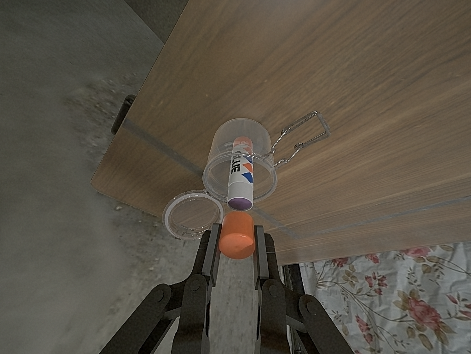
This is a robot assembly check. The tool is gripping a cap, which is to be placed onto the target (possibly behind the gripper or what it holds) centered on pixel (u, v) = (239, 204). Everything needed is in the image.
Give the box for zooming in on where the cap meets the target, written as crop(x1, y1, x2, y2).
crop(190, 180, 290, 280)
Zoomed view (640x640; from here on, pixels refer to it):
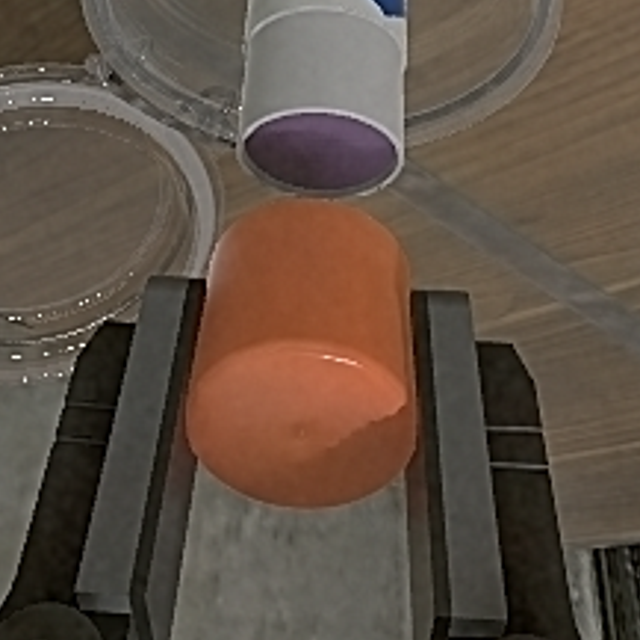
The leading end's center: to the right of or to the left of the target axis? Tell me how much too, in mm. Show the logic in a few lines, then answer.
Leading end at (309, 278), target at (319, 158)
Gap along the axis ≈ 18.9 mm
Pushed straight on, it lands at (315, 158)
Its miss has a component of 4.1 px to the left
Scale that way ≈ 6.73 px/mm
Offset = 4.1 / 6.73 = 0.6 mm
Final answer: left, 0.6 mm
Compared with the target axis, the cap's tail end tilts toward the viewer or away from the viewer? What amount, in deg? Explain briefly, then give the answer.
If it were straight, the cap would be seen about 65° from end-on
It's seen about 43° from end-on
Its tail end leans 65 - 43 = 22° toward the viewer, so its leading end points away from the viewer
Final answer: toward, 22°
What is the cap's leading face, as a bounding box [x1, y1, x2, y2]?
[210, 197, 410, 353]
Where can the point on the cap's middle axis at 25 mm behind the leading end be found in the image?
(300, 437)
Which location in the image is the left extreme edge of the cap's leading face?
(209, 272)
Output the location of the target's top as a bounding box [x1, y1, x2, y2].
[235, 109, 404, 200]
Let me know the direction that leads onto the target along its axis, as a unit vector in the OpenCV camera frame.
[0.06, -0.74, 0.67]
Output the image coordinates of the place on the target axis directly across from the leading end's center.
(313, 278)
